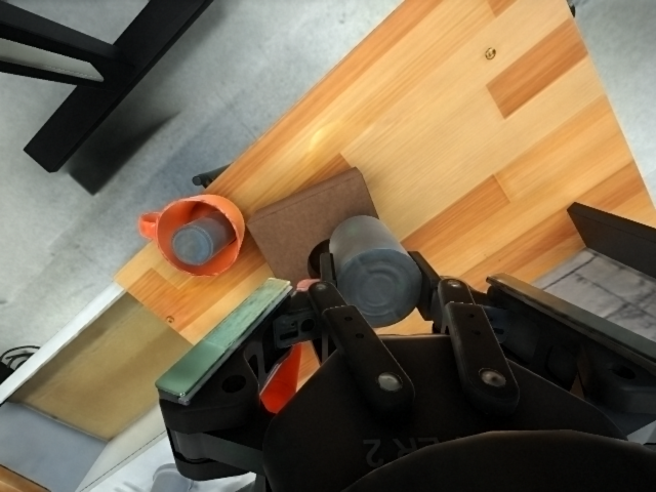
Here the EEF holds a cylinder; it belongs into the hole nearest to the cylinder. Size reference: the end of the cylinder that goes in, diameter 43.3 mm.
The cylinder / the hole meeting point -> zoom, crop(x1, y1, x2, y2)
crop(260, 130, 430, 300)
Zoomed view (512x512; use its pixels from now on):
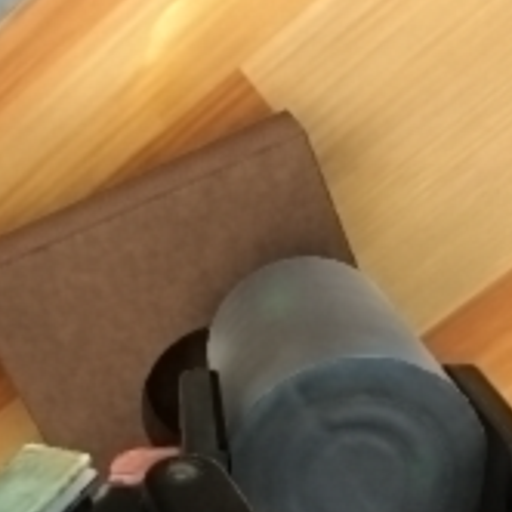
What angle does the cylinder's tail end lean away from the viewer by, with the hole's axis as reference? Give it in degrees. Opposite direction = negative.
-1
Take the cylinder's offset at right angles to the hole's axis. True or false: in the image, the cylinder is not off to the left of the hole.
True
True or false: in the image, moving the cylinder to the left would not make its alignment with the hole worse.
True
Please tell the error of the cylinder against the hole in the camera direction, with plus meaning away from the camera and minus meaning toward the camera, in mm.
-17 mm
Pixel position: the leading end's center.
(303,349)
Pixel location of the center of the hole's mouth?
(232,408)
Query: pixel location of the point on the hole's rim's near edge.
(212,324)
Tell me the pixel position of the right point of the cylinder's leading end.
(397,328)
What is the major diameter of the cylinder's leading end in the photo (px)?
192 px
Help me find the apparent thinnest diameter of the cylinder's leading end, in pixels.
177 px
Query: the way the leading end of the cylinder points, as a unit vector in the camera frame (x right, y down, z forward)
[-0.04, -0.35, 0.94]
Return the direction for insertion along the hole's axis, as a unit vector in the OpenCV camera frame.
[-0.02, -0.37, 0.93]
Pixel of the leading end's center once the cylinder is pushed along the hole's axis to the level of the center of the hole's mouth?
(296,330)
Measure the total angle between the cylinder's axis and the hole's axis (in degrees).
1°
